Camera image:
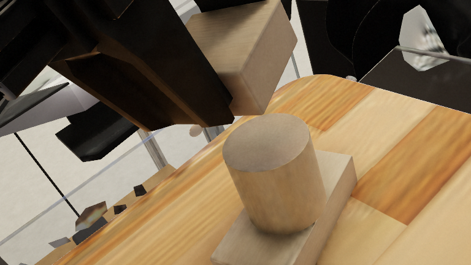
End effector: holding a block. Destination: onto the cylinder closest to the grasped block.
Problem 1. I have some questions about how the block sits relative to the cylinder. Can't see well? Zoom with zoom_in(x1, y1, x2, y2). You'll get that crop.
zoom_in(120, 0, 350, 230)
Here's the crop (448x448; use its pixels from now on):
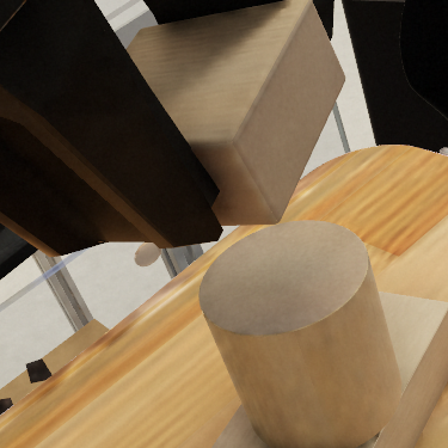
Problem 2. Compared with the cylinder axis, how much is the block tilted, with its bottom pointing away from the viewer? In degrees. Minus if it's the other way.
4
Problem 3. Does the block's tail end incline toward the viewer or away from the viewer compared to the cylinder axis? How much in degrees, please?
toward, 4°
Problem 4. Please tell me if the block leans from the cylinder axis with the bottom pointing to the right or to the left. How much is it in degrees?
right, 8°
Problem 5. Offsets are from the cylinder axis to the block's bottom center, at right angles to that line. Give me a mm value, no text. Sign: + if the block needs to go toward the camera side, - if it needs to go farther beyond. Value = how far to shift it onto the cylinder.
-4
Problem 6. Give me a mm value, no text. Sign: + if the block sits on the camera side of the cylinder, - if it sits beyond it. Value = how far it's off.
4
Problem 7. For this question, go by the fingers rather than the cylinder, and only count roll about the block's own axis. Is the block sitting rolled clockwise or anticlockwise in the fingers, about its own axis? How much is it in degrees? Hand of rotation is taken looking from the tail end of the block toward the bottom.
0°
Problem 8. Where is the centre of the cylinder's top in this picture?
(281, 273)
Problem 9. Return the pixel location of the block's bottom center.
(223, 155)
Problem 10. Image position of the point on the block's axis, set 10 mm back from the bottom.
(193, 102)
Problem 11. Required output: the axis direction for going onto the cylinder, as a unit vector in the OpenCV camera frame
[0.30, 0.76, 0.57]
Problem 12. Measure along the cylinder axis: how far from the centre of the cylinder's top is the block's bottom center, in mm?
27 mm
